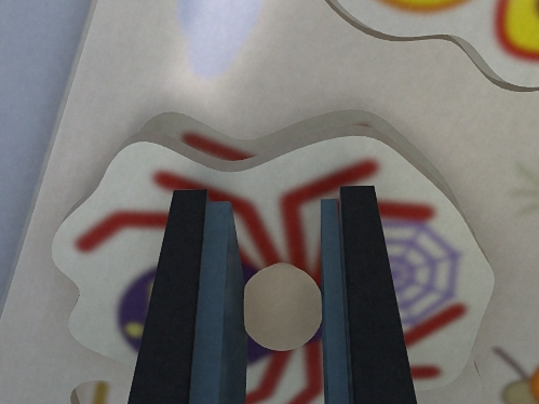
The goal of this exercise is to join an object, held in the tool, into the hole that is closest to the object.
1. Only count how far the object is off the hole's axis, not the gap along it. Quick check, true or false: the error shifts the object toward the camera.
True
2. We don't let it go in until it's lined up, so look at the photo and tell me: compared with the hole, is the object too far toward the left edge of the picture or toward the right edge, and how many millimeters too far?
Toward the left edge, 1 mm
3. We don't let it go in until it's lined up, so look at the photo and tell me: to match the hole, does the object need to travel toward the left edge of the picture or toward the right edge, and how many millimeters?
Toward the right edge, 1 mm
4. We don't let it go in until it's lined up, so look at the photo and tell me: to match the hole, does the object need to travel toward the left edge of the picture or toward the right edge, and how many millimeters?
Toward the right edge, 1 mm
